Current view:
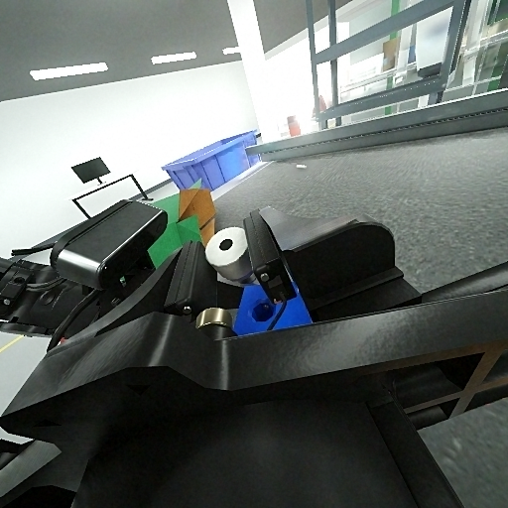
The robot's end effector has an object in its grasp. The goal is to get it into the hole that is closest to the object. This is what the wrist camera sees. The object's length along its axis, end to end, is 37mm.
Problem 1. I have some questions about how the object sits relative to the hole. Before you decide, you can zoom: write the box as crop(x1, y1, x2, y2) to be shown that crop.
crop(170, 190, 330, 350)
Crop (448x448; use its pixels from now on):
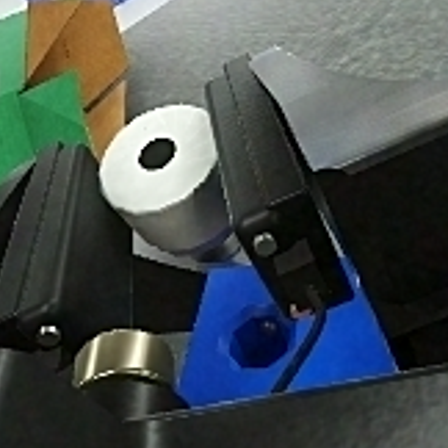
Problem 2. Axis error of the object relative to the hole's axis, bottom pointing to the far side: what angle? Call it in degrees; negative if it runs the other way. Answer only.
15.9
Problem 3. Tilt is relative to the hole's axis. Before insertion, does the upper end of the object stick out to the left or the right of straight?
left
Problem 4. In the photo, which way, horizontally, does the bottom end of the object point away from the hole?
Right
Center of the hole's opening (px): (256, 336)
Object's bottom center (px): (221, 243)
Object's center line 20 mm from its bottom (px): (190, 200)
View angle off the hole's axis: 40.6°
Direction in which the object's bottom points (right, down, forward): [0.32, 0.56, 0.77]
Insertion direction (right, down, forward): [0.30, 0.77, 0.56]
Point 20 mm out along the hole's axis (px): (234, 287)
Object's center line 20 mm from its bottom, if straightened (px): (193, 180)
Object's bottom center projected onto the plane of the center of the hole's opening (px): (259, 328)
